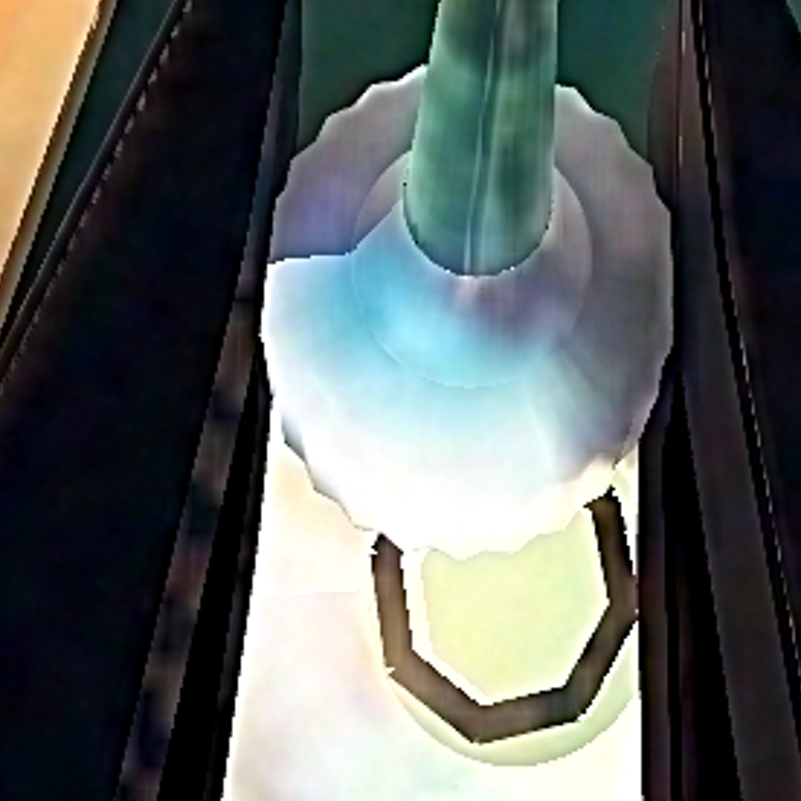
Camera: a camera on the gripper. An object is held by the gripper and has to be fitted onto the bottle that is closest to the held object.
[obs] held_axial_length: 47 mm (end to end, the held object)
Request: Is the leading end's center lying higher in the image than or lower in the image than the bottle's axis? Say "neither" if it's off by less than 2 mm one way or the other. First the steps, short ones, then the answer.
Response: Leading end at [463, 336], bottle at [503, 581]
Gap along the axis ≈ 14.4 mm
Pushed straight on, it lands at [489, 378]
Its miss has a component of 203.0 px up in the image
Scale that way ≈ 24.69 px/mm
Offset = 203.0 / 24.69 = 8.2 mm
Final answer: higher
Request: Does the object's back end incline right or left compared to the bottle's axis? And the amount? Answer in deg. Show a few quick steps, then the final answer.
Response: Leading end at [463, 336]
30 mm back along its center line: [489, 78]
If it were straight, that would be at [376, 197]
The difference has a component of 107.9 px right
At about 33.17 px/mm, that's 107.9 / 33.17 = 3.3 mm
Its back end leans asin(3.3 / 30) = 6° that way, so its leading end points left
Final answer: right, 6°
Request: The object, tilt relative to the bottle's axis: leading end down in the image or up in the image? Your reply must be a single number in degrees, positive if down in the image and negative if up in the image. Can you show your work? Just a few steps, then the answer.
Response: Leading end at [463, 336]
30 mm back along its center line: [489, 78]
If it were straight, that would be at [376, 197]
The difference has a component of 120.2 px up in the image
At about 35.0 px/mm, that's 120.2 / 35.0 = 3.4 mm
Its back end leans asin(3.4 / 30) = 7° that way, so its leading end points down in the image
Final answer: 7
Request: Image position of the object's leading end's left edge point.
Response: [265, 332]
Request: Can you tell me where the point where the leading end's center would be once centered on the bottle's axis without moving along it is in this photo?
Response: [478, 566]
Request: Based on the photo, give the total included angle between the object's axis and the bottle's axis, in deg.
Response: 9°
